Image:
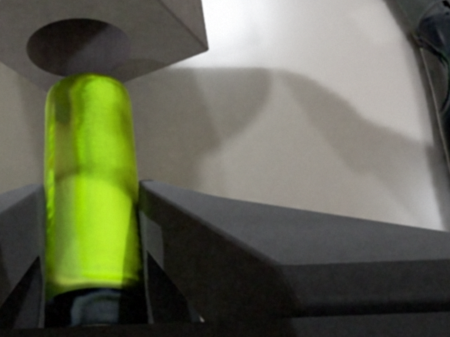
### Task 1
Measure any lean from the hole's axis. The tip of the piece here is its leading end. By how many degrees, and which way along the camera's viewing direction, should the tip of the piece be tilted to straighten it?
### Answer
6° toward the camera
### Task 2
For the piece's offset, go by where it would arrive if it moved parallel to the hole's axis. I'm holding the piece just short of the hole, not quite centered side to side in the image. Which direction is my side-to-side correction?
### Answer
Leftward.
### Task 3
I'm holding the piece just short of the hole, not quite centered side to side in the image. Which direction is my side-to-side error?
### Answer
Rightward.
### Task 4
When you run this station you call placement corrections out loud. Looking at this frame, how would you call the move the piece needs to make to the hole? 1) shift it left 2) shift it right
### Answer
1
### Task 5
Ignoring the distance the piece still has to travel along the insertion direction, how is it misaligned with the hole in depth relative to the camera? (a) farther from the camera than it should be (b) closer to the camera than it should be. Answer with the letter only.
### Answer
a
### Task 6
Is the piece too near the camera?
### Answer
No
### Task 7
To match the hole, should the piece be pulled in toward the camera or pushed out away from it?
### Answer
Pulled in
